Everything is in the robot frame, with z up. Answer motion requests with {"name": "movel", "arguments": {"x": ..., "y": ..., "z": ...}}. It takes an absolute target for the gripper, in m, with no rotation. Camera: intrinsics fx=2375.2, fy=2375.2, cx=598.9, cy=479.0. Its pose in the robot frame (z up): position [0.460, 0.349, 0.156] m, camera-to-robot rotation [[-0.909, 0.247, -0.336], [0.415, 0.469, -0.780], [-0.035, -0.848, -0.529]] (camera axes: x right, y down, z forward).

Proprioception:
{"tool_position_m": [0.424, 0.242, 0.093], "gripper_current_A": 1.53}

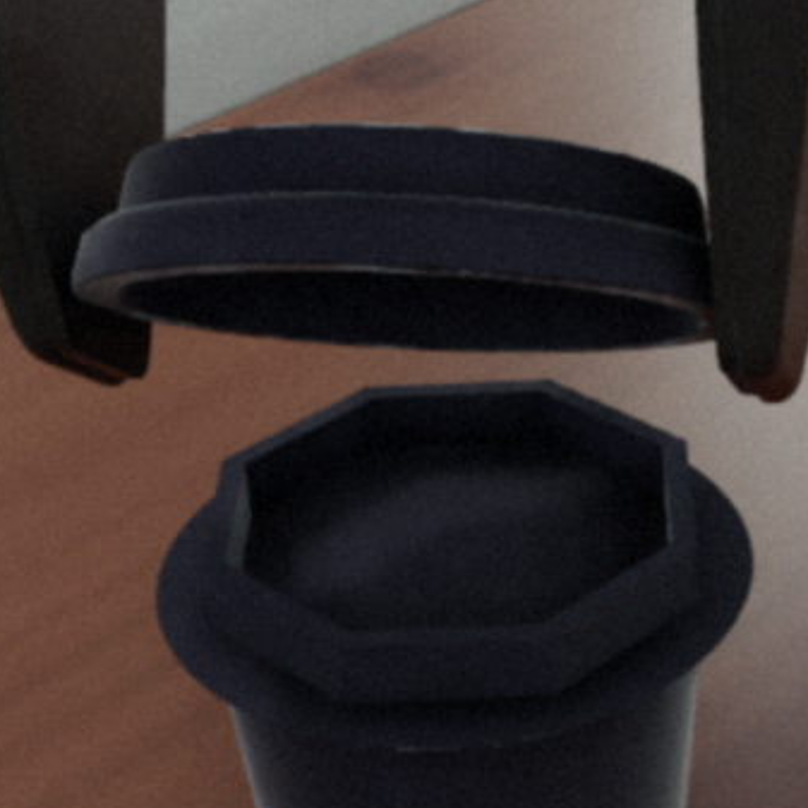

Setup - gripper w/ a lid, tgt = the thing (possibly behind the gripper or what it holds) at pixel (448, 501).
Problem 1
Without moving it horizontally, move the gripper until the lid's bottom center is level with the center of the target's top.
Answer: {"name": "movel", "arguments": {"x": 0.424, "y": 0.242, "z": 0.078}}

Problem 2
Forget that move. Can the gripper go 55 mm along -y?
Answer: {"name": "movel", "arguments": {"x": 0.424, "y": 0.187, "z": 0.093}}
